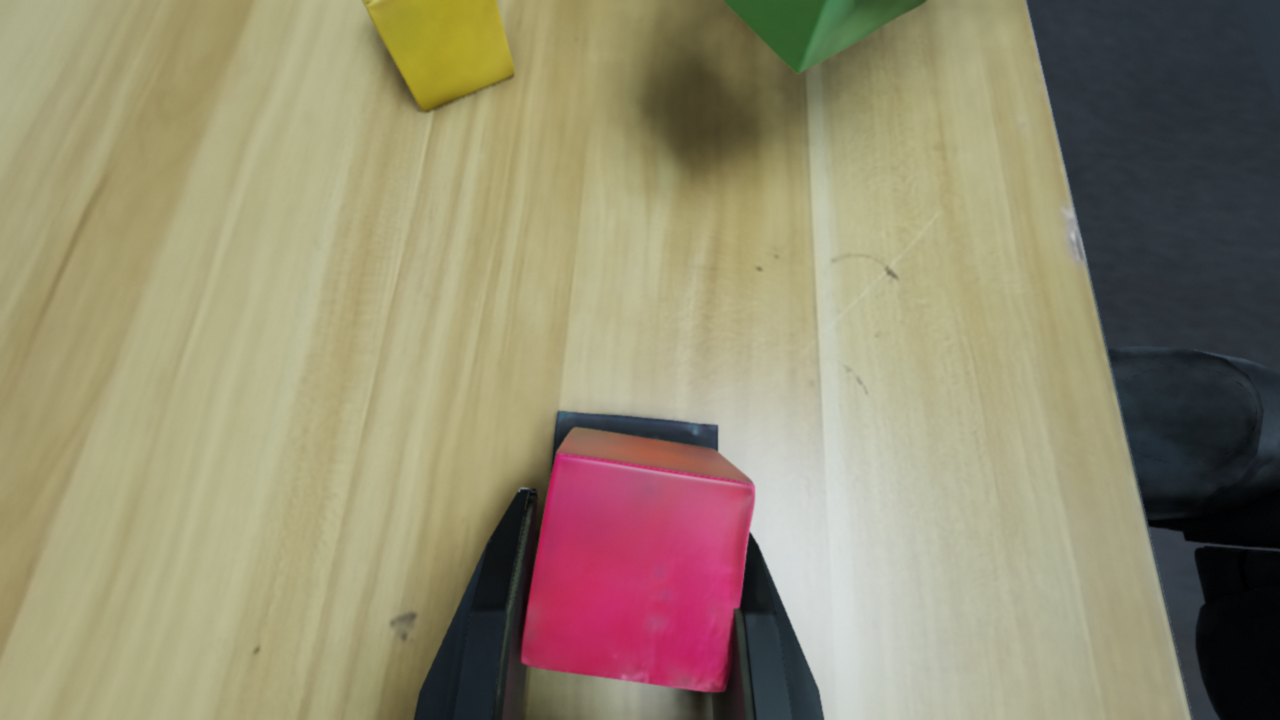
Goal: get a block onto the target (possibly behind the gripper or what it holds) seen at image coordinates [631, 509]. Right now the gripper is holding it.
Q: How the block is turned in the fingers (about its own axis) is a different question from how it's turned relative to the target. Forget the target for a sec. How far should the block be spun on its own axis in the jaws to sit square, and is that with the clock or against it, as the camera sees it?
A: 6.0 degrees against the clock
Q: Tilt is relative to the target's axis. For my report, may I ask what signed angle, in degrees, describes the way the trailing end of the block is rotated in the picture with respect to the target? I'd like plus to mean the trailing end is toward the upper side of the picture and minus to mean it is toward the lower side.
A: -14.1°
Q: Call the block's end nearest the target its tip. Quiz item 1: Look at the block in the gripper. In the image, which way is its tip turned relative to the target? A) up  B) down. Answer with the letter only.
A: A
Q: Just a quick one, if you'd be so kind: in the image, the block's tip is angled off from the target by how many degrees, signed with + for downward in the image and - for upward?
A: -14.1°
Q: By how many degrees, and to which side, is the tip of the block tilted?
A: 2.4° to the left
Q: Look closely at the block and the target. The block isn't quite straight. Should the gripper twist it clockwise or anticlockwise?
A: anticlockwise
